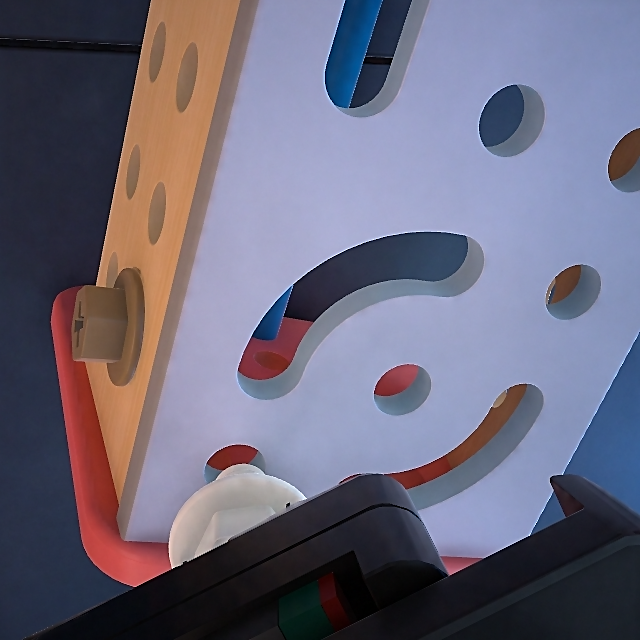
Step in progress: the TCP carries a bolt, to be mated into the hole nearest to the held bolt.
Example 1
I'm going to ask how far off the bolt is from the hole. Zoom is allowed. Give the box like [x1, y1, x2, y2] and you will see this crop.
[130, 400, 330, 600]
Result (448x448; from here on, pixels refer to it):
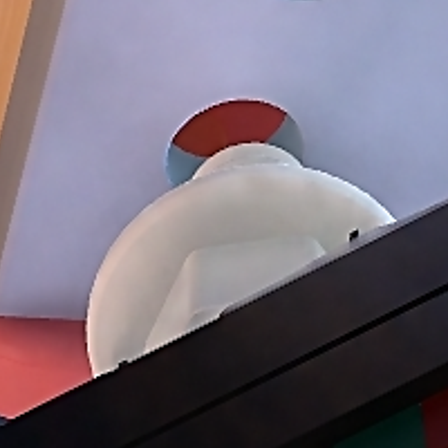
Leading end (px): [250, 189]
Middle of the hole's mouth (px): [235, 155]
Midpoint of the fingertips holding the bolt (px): [269, 364]
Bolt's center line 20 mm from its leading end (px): [259, 284]
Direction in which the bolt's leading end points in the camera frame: [-0.15, -0.25, 0.96]
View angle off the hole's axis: 40 degrees
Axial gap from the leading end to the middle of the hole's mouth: 2.0 mm
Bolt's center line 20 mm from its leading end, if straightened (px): [281, 319]
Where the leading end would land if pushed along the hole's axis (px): [247, 178]
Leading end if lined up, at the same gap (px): [238, 167]
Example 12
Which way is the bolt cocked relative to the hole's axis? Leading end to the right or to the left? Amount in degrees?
Right, 4 degrees
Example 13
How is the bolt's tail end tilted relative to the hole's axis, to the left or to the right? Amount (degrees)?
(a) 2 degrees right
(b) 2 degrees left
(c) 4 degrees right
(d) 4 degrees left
d
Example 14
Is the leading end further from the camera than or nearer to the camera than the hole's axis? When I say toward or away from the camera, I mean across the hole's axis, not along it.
Further
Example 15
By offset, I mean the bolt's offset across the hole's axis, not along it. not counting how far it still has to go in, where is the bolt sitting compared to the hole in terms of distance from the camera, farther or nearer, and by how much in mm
farther, 3.7 mm
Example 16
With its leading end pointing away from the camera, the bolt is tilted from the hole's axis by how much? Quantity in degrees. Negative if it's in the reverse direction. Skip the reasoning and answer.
+14
